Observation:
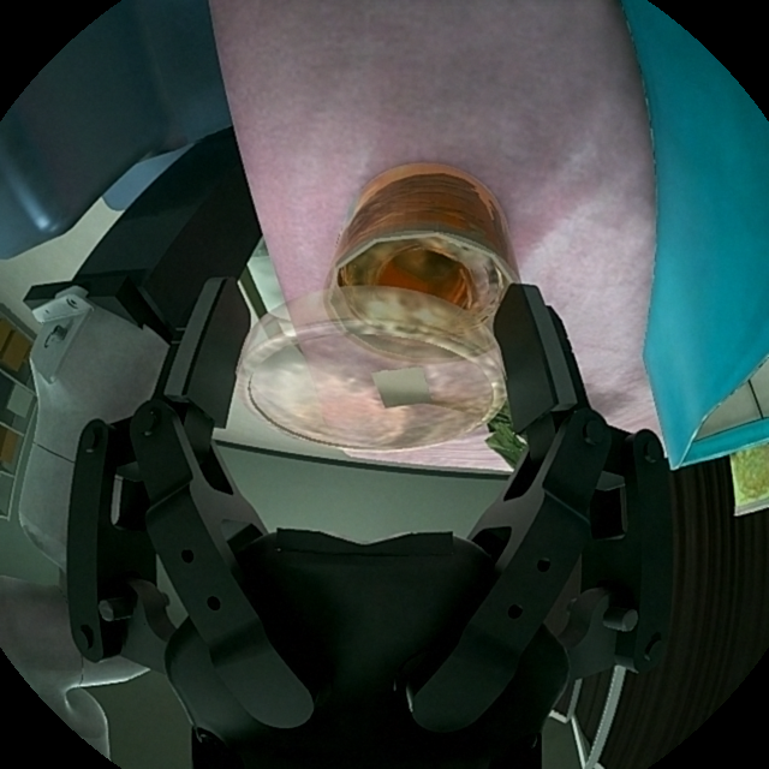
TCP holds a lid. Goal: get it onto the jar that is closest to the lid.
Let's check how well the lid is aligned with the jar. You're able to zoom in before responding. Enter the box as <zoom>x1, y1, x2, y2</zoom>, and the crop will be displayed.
<zoom>100, 120, 540, 560</zoom>
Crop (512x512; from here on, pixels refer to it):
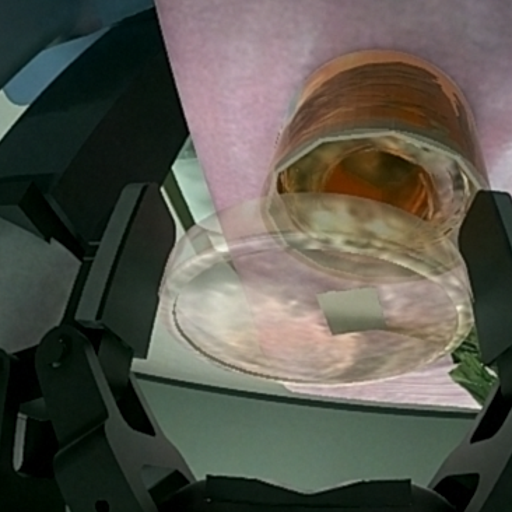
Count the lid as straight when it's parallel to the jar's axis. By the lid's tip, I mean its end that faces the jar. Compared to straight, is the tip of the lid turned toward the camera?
No
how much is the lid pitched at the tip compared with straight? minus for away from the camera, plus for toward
-4°
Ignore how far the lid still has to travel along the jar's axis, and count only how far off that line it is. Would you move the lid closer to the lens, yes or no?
No
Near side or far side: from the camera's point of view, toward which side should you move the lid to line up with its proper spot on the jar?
Far side
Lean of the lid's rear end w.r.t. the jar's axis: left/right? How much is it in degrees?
6° right
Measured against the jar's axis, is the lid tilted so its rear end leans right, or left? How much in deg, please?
6° right
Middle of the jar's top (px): [376, 221]
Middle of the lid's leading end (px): [316, 305]
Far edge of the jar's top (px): [366, 278]
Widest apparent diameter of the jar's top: 221 px
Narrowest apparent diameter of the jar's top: 147 px
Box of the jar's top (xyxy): [266, 131, 487, 278]
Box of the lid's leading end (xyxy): [165, 193, 467, 361]
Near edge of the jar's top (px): [392, 132]
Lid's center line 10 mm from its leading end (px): [315, 336]
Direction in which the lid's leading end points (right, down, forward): [0.01, -0.87, 0.50]
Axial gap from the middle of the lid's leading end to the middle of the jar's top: 38.2 mm
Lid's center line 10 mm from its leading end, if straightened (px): [311, 336]
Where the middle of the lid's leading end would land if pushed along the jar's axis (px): [330, 207]
